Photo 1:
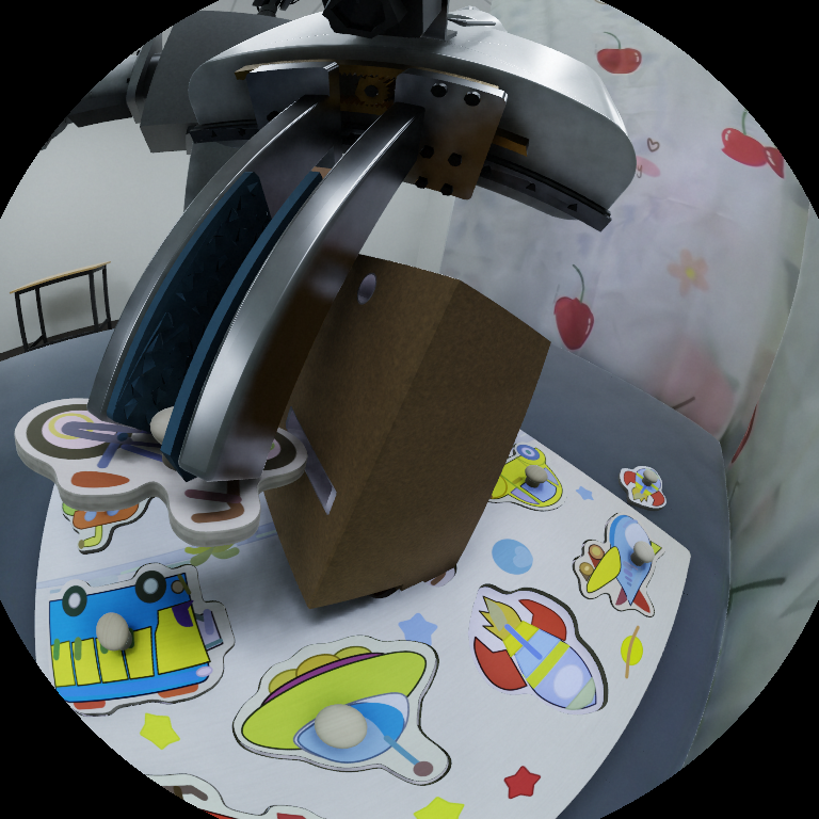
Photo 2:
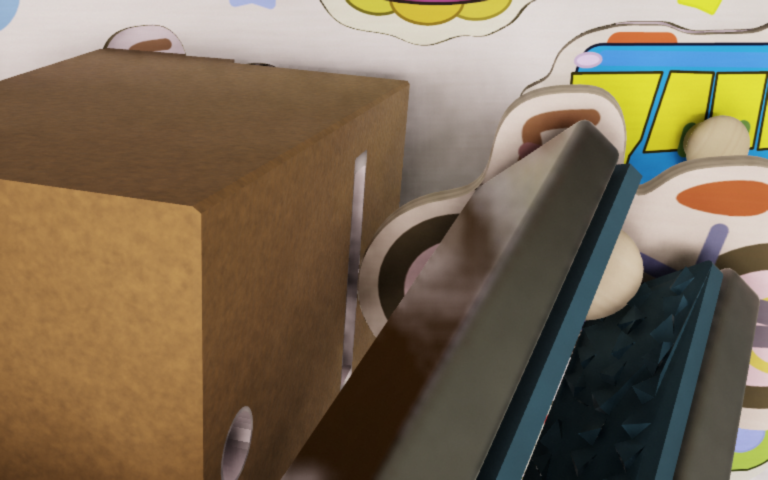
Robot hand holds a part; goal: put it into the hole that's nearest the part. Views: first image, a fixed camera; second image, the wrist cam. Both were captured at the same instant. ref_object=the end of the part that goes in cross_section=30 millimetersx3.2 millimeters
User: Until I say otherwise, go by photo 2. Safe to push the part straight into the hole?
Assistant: Not yet. Twist the part 9° clockwise, as seen from its back end. Move the part 1.8 mm away from the camera. Then slide it straight in.
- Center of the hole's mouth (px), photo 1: (305, 453)
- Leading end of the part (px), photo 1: (303, 450)
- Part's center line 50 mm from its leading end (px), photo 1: (101, 431)
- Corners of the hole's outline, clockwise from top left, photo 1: (292, 409), (332, 487), (324, 508), (286, 428)
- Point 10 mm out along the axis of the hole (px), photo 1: (268, 451)
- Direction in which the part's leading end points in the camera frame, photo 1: [0.75, 0.11, 0.65]
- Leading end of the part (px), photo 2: (359, 276)
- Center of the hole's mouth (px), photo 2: (353, 278)
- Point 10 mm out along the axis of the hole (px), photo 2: (419, 288)
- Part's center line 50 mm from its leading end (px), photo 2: (718, 337)
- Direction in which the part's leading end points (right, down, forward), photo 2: [-0.98, -0.16, 0.16]
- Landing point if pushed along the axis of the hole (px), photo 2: (351, 275)
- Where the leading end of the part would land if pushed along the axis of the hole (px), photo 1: (308, 450)

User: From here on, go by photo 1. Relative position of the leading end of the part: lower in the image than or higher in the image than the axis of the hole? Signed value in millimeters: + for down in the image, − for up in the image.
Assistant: -0.7
